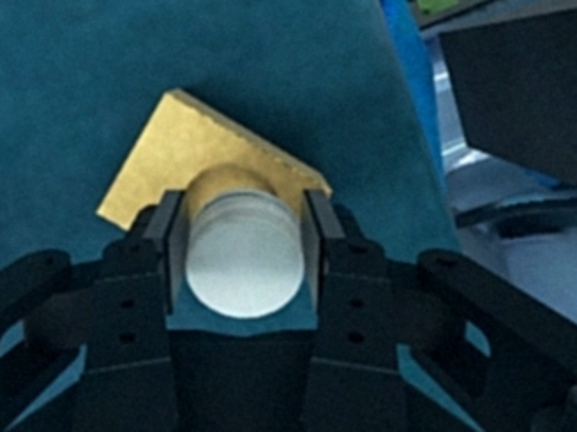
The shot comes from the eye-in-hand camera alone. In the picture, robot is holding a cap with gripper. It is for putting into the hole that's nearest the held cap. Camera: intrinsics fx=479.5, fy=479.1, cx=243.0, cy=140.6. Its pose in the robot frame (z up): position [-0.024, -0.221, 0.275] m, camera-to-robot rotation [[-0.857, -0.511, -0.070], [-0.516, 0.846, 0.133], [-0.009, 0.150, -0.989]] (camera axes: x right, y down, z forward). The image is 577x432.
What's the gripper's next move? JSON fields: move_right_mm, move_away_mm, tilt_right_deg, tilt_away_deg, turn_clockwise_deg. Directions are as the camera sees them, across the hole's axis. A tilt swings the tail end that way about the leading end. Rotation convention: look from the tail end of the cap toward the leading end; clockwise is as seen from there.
{"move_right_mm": -6.3, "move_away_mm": 2.0, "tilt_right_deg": -1, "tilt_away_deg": -12, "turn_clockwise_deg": 0}
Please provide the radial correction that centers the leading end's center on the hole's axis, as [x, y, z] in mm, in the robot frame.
[4.7, 4.7, 0.0]
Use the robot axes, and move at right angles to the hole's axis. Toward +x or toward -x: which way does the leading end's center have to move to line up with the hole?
+x
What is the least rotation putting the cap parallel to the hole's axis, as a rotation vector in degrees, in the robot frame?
[10, 7, 0]
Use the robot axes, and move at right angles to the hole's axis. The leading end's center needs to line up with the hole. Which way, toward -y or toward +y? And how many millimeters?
5 mm +y
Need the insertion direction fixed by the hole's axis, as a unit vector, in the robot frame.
[0.00, 0.00, -1.00]
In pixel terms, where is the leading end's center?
(245, 238)
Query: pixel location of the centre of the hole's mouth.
(229, 211)
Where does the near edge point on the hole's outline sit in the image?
(233, 162)
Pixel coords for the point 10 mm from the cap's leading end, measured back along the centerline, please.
(244, 255)
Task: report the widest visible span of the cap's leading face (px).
112
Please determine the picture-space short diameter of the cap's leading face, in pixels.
96
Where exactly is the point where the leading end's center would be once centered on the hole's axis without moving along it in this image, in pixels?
(225, 242)
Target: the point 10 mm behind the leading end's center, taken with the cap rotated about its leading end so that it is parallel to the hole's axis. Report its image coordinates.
(244, 249)
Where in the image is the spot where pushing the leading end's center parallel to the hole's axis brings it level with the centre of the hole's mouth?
(245, 207)
